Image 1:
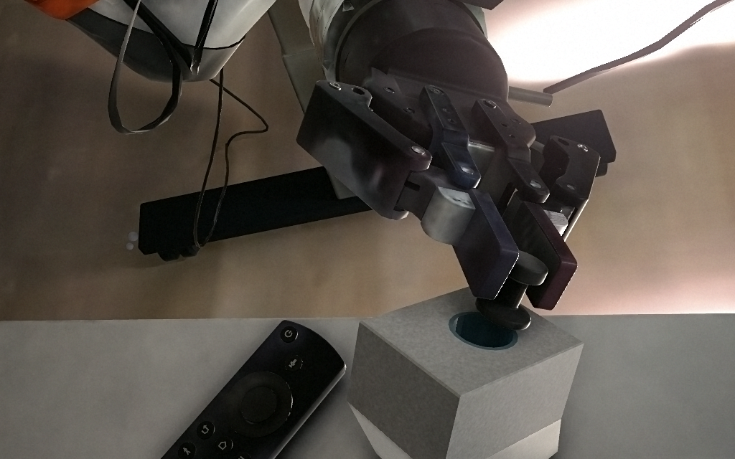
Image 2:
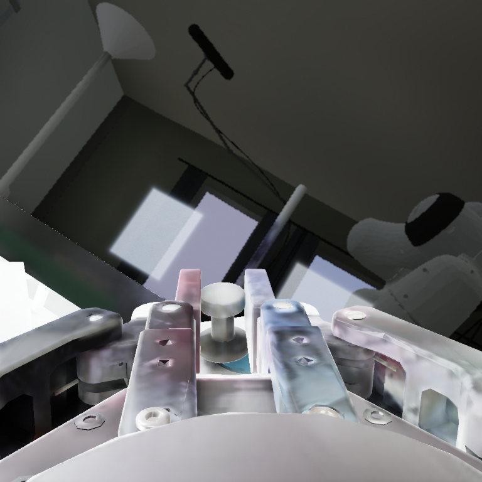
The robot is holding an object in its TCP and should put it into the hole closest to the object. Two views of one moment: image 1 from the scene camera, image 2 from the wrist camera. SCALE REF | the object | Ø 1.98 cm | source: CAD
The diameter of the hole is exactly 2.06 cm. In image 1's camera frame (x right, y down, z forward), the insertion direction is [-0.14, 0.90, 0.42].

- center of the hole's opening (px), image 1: (483, 330)
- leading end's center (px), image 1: (501, 315)
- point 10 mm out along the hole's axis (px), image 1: (489, 305)
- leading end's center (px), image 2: (223, 347)
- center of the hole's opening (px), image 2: (240, 353)
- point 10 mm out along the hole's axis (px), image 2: (245, 330)
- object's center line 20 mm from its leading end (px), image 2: (222, 297)
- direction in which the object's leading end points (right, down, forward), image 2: [0.01, 0.92, 0.39]
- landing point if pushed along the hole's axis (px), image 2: (221, 356)
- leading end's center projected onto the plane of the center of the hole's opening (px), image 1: (498, 324)
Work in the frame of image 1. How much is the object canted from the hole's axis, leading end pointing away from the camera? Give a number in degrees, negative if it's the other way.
-6
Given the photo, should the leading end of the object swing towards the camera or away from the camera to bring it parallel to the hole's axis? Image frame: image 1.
away
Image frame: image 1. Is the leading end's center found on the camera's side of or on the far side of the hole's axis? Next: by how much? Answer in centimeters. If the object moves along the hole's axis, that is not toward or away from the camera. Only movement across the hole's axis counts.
far side, 0.64 cm
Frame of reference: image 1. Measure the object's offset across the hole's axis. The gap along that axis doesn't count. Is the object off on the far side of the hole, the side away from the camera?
Yes
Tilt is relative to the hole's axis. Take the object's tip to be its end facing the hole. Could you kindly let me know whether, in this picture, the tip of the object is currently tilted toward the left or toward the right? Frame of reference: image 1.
The tip is tilted toward the left.
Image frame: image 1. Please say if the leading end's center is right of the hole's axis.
yes
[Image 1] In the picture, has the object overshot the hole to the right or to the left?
It has overshot to the right.
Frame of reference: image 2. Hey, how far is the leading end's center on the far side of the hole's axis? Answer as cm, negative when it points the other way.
-0.45
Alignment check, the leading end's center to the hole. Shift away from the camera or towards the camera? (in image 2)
away
